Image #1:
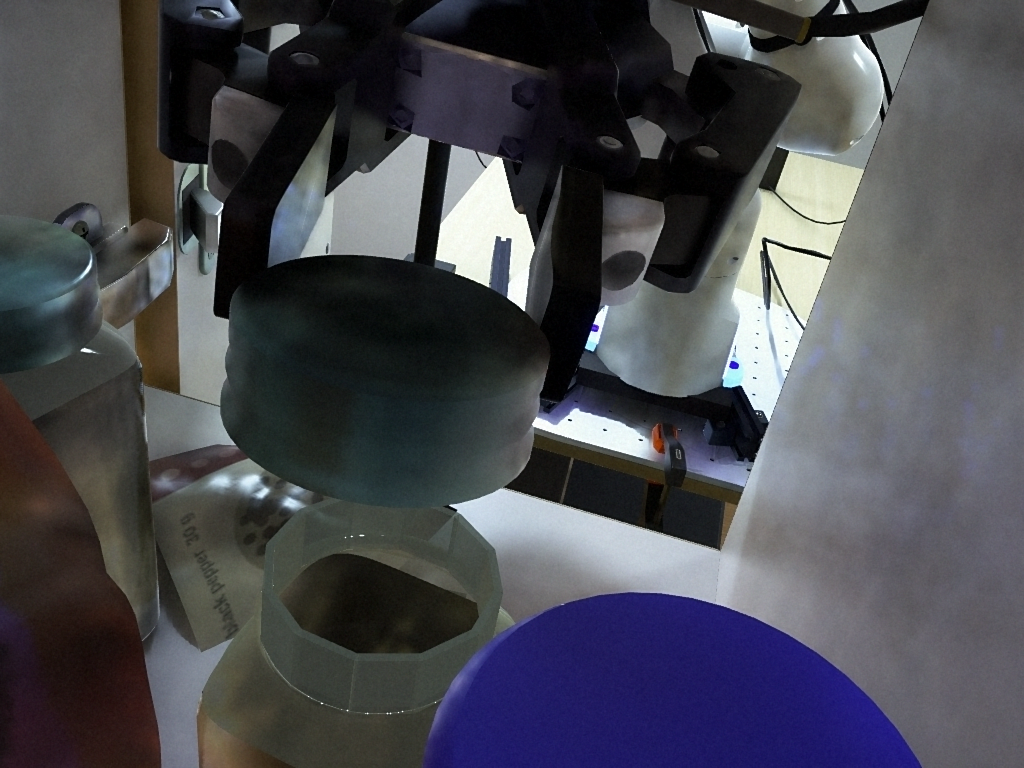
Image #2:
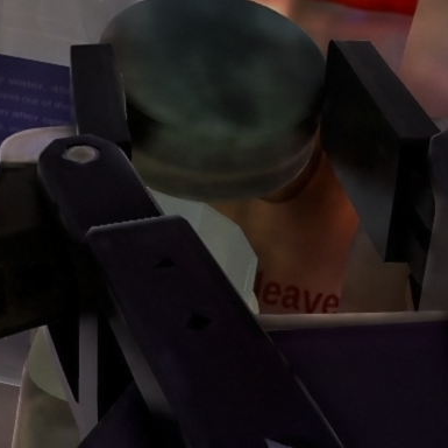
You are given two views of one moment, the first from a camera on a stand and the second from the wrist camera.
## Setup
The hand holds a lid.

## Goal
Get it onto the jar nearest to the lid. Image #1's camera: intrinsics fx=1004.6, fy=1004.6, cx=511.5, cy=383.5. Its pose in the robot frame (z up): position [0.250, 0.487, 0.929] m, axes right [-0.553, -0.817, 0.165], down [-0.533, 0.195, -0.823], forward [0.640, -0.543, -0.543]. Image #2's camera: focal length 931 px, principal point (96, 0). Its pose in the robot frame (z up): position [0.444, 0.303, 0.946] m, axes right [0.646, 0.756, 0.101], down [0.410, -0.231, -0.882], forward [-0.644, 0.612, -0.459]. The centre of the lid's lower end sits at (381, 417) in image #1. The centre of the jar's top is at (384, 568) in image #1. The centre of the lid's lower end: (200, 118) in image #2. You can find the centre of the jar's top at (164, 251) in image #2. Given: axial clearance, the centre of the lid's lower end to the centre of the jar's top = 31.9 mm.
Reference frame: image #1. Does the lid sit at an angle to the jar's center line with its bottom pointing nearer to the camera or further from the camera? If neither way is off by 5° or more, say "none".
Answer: nearer

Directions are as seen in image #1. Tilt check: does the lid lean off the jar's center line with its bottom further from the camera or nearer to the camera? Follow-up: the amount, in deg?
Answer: nearer, 6°

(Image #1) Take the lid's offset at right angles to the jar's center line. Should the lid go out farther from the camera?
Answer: Yes

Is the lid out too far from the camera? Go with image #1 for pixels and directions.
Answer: No

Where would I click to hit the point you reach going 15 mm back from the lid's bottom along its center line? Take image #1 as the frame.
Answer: (397, 322)

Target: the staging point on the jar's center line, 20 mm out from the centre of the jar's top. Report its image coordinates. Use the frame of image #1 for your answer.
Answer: (397, 473)

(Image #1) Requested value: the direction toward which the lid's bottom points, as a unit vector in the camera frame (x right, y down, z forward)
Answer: [-0.20, 0.87, 0.44]

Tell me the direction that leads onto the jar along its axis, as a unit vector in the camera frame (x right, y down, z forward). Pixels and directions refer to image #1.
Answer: [-0.16, 0.82, 0.54]

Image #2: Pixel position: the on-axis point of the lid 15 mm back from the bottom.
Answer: (211, 58)

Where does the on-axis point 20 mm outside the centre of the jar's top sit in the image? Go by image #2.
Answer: (178, 174)

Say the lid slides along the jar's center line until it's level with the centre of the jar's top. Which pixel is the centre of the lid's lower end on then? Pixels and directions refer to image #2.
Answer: (178, 242)

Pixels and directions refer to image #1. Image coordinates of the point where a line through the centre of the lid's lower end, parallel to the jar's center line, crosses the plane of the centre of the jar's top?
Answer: (362, 577)
